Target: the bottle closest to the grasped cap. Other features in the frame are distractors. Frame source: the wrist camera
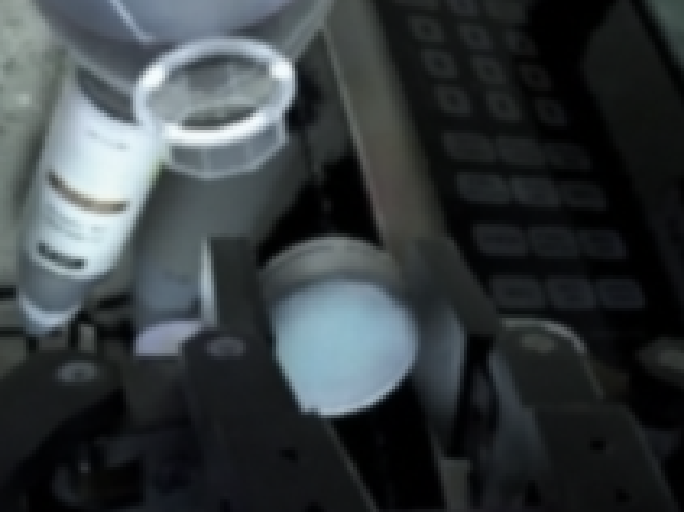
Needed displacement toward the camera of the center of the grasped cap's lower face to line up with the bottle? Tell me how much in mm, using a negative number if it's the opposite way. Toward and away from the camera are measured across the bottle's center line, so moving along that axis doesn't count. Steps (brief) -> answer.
Leading end at (325, 311), bottle at (223, 140)
Gap along the axis ≈ 28.5 mm
Pushed straight on, it lands at (294, 173)
Its miss has a component of 47.1 px away from the camera
Scale that way ≈ 3.28 px/mm
Offset = 47.1 / 3.28 = 14.4 mm
=> 14.4
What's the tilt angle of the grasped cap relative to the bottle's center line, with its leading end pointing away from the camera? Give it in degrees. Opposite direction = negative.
32
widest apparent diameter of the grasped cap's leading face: 169 px
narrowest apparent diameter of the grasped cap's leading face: 139 px
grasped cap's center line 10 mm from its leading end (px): (336, 343)
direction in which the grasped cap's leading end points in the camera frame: [-0.03, -0.44, 0.90]
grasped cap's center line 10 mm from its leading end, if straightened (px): (337, 365)
